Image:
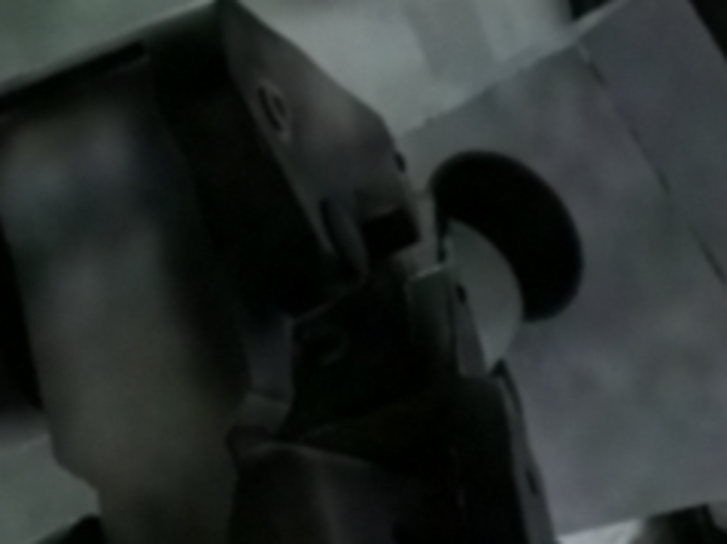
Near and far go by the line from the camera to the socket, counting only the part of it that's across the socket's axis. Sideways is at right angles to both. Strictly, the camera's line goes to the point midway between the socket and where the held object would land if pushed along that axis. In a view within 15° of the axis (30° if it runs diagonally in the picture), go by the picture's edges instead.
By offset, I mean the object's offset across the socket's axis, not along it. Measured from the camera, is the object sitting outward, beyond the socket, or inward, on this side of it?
Outward
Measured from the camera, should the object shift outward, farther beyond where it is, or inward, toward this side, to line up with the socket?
Inward
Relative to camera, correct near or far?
Near
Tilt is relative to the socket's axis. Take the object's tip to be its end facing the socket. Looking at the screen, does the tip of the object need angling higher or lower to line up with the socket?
Lower
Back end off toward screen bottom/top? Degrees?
Toward screen bottom, 5.9°
